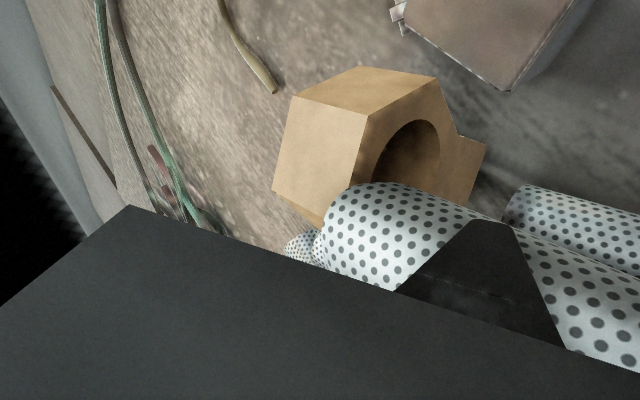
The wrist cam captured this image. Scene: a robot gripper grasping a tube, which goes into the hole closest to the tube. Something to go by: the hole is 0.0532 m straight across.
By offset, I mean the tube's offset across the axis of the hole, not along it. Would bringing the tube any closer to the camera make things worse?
Yes

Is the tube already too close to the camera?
Yes

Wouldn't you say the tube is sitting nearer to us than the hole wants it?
Yes

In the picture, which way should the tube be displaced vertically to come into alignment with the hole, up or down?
Up

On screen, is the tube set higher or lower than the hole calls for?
lower
